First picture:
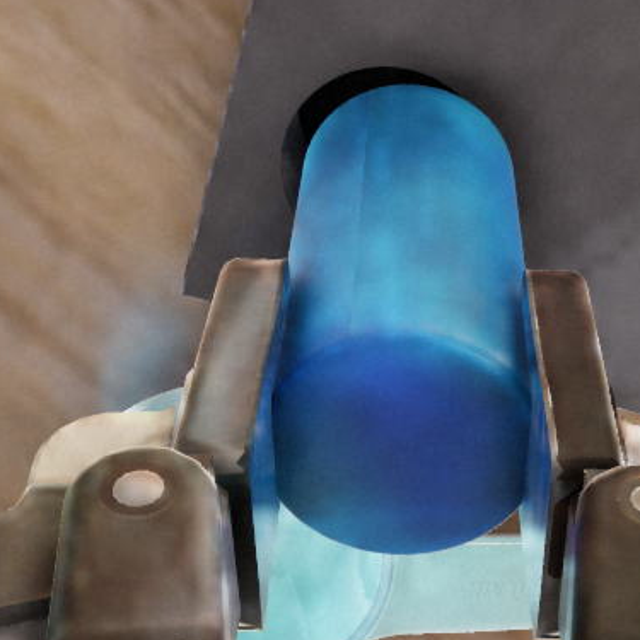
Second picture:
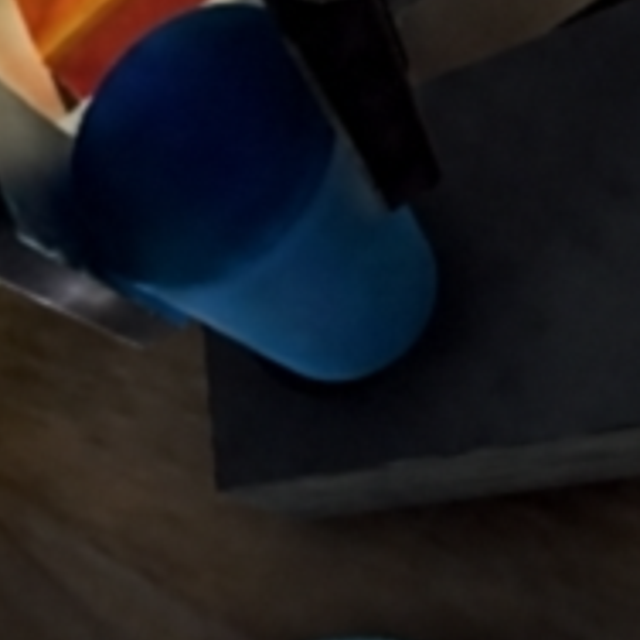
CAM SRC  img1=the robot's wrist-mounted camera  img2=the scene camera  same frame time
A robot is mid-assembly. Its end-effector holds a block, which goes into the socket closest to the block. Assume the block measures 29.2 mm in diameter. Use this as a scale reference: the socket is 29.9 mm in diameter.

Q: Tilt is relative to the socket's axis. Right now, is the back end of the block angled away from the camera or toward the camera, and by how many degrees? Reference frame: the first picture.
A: Away from the camera, 6 degrees
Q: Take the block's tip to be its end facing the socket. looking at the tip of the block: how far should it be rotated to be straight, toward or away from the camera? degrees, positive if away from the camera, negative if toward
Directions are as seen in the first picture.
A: +6°
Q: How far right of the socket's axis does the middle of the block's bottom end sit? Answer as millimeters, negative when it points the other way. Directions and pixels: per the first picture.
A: 3.1
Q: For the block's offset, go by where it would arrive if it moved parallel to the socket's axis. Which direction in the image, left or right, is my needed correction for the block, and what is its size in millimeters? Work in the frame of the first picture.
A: Left, 3.1 mm
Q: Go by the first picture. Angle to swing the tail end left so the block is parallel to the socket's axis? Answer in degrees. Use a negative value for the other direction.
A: 0
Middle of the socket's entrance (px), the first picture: (386, 170)
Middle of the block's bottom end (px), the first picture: (408, 180)
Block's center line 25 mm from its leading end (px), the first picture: (406, 274)
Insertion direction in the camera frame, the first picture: [-0.03, -0.47, 0.88]
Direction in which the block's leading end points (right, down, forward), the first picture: [-0.03, -0.56, 0.83]
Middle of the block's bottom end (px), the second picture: (341, 292)
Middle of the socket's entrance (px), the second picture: (330, 308)
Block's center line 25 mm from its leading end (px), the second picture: (294, 247)
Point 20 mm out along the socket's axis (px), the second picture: (288, 265)
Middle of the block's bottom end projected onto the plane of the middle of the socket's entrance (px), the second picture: (348, 299)
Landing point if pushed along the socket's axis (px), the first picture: (408, 171)
